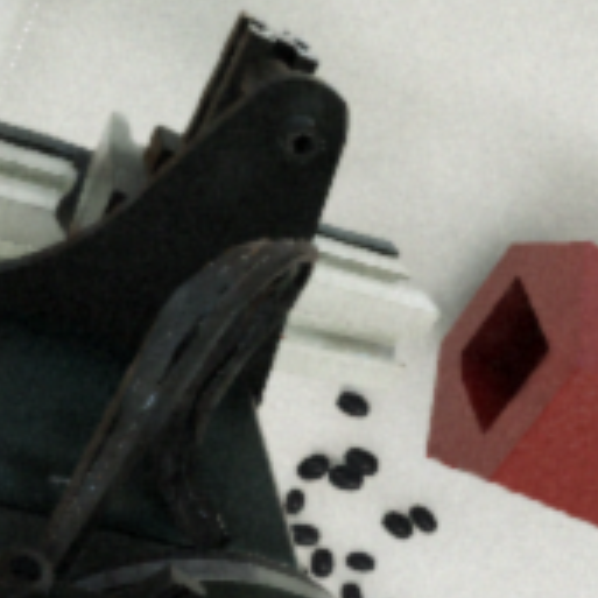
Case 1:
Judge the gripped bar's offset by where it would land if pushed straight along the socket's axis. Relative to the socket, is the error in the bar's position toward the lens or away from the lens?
Away from the lens

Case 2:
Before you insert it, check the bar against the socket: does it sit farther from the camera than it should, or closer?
Farther

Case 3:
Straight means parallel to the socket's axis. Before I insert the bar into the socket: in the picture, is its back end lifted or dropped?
Dropped

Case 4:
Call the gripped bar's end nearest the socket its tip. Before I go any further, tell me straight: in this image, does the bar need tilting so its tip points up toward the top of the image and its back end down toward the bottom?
No

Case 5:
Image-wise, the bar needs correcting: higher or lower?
Higher

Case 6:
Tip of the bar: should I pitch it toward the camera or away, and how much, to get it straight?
Toward, 16°
